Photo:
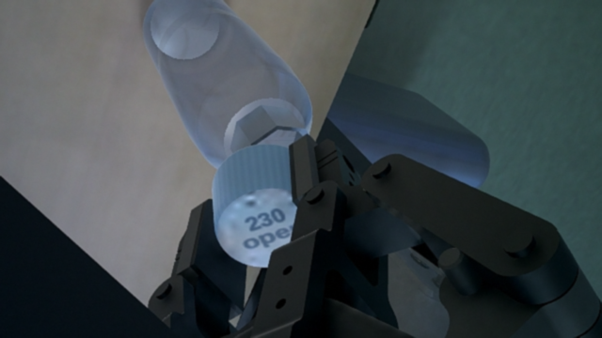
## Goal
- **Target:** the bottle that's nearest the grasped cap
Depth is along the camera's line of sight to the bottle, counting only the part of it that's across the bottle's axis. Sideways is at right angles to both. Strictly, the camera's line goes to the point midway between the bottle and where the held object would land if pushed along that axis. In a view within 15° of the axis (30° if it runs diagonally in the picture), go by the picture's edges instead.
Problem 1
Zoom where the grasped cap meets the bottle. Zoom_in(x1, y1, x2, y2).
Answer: zoom_in(140, 80, 370, 310)
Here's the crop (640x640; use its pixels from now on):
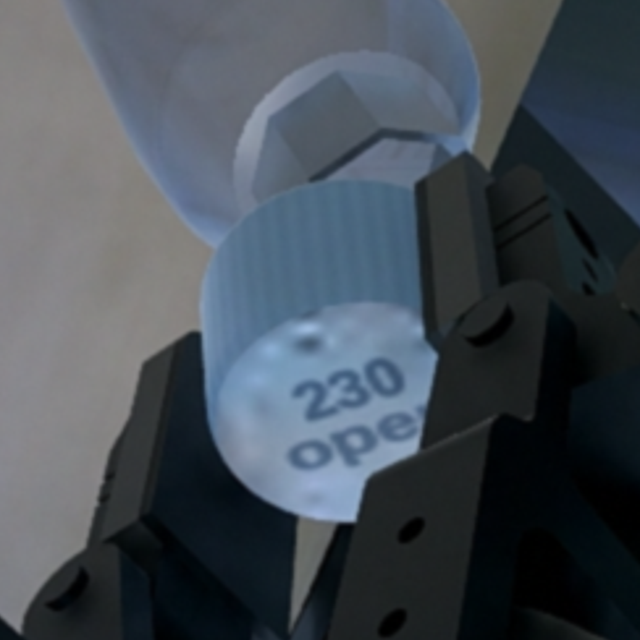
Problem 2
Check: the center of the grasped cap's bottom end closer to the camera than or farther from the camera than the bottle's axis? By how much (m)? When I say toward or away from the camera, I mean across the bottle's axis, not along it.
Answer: 0.0068 m closer
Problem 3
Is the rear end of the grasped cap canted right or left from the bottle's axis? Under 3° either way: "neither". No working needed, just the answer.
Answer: left
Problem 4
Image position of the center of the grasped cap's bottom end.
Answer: [345, 293]
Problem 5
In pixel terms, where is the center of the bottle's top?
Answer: [396, 225]
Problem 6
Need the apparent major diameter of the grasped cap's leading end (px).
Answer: 288
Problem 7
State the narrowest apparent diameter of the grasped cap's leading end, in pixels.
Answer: 228
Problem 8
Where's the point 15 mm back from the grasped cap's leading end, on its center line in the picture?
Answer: [355, 374]
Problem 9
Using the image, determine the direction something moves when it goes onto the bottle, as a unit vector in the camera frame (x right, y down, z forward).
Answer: [-0.36, -0.48, 0.80]
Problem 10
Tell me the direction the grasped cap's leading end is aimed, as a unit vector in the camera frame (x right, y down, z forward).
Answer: [-0.12, -0.58, 0.81]
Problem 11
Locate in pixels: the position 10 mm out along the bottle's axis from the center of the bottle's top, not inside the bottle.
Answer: [423, 262]
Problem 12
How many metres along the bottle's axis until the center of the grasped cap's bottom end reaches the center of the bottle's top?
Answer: 0.0158 m
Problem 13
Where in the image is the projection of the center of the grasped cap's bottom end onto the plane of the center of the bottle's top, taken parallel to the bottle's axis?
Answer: [306, 231]
